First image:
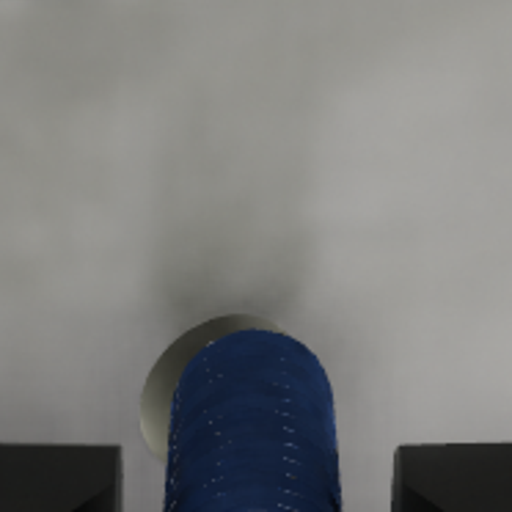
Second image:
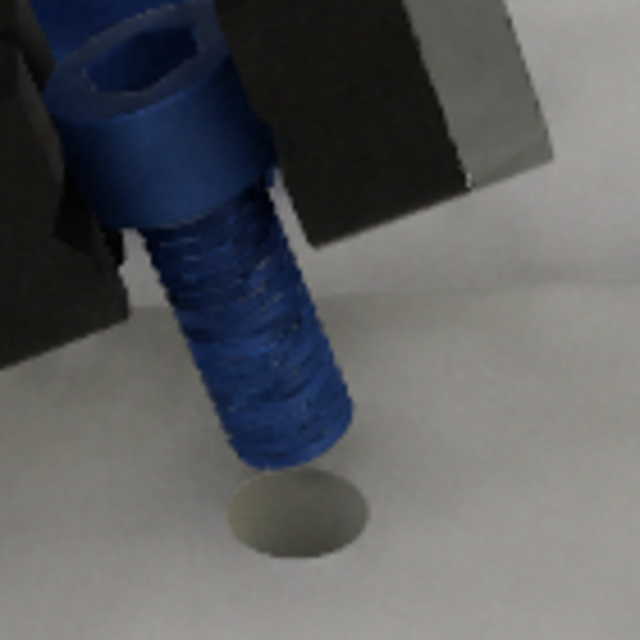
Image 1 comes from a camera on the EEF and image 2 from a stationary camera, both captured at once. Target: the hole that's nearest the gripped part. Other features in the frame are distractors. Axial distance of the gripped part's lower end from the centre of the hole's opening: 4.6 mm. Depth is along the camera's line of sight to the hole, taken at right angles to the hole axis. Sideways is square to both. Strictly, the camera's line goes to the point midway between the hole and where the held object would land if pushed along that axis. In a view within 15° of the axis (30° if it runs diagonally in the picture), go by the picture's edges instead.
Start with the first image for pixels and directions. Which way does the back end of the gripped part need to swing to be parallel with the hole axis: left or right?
Right

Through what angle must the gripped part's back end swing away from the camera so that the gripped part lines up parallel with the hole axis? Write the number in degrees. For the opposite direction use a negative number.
+14
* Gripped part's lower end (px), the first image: (252, 402)
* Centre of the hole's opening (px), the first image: (223, 396)
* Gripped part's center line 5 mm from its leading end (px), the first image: (252, 457)
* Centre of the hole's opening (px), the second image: (297, 510)
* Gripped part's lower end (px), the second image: (293, 429)
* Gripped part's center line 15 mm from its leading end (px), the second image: (213, 237)
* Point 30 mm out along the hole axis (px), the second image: (297, 109)
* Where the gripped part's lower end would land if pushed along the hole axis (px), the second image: (293, 484)
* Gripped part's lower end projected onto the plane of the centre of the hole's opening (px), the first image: (225, 350)

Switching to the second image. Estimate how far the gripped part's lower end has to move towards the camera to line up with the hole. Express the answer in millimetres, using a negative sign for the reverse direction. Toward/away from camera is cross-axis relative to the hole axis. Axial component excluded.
+2.6

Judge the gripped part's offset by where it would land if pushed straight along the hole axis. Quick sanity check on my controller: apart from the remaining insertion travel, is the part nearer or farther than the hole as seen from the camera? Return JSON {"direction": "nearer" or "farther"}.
{"direction": "farther"}
